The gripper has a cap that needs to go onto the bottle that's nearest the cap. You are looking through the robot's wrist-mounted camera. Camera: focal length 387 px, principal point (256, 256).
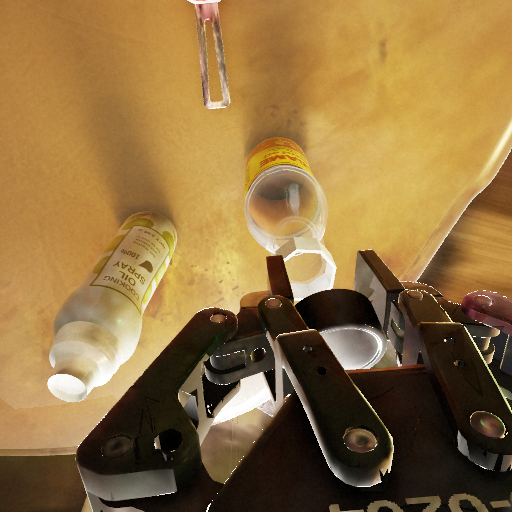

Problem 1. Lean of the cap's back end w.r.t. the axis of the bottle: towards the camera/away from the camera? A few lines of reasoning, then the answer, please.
Leading end at (328, 318)
10 mm back along its center line: (334, 339)
If it were straight, that would be at (333, 334)
The difference has a component of 5.3 px away from the camera
At about 2.09 px/mm, that's 5.3 / 2.09 = 2.5 mm
Its back end leans asin(2.5 / 10) = 14° that way, so its leading end points towards the camera
=> Away
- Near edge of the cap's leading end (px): (320, 289)
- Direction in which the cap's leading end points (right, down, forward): [-0.08, -0.66, 0.74]
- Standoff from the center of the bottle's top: 35.9 mm
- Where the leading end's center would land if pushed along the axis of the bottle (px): (314, 272)
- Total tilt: 15 degrees
